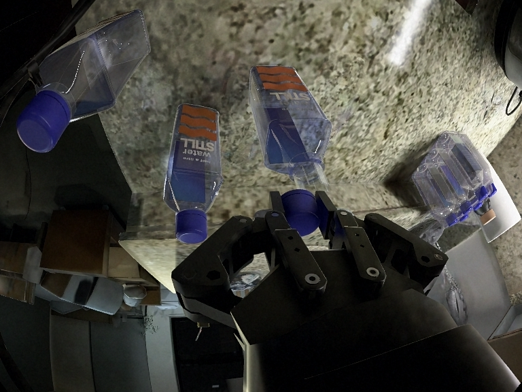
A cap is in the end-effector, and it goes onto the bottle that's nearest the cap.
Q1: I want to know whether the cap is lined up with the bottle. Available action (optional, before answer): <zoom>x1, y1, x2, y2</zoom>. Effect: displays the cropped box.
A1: <zoom>240, 150, 360, 270</zoom>
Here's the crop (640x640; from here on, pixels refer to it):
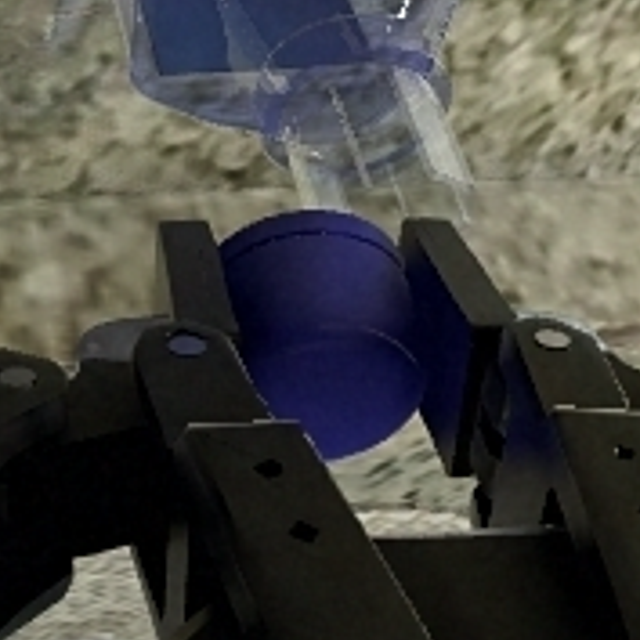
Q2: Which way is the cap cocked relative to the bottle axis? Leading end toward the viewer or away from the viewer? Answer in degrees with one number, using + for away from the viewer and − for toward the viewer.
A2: 14
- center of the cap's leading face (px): (300, 287)
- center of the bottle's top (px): (398, 225)
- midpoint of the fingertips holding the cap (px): (297, 287)
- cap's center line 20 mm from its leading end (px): (318, 393)
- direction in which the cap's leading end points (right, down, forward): [-0.02, -0.70, 0.72]
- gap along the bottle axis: 4.8 mm
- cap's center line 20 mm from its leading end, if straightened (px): (334, 407)
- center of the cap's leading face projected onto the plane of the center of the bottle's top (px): (292, 261)
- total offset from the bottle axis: 16.8 mm
